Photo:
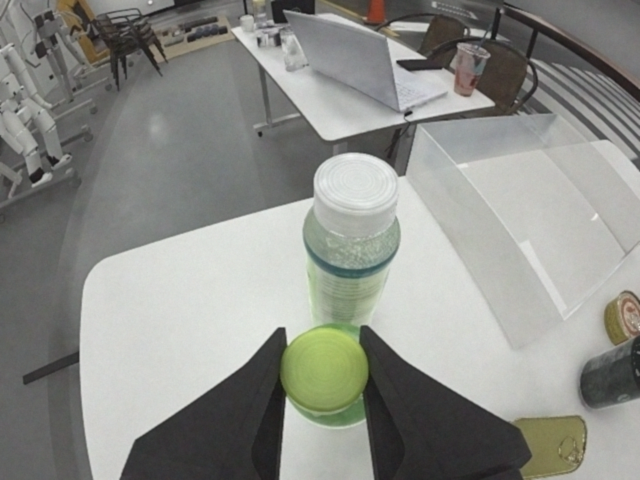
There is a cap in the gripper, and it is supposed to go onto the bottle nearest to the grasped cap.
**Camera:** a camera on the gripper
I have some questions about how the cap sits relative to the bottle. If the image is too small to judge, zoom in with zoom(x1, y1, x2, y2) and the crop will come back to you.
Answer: zoom(270, 300, 450, 480)
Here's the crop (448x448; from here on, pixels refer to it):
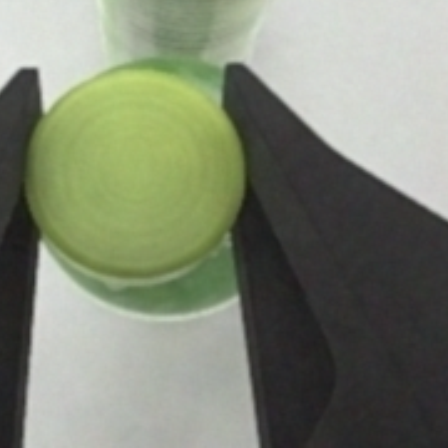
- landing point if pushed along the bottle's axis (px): [135, 198]
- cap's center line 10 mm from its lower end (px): [134, 171]
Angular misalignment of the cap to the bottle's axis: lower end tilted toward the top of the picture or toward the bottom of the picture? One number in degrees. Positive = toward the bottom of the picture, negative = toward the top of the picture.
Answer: +2
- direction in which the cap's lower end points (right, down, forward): [0.02, 0.60, 0.80]
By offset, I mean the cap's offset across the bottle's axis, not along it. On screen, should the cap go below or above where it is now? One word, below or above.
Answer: above
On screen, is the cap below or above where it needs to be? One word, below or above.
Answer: below
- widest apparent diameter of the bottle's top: 152 px
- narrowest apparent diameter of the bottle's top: 145 px
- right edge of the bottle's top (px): [248, 141]
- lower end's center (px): [135, 185]
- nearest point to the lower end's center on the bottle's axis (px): [175, 124]
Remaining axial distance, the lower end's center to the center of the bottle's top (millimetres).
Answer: Can't tell exactly from nearly end-on: roughly 7 to 20 mm. A look from the side would help.
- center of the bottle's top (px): [171, 144]
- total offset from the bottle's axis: 11 mm
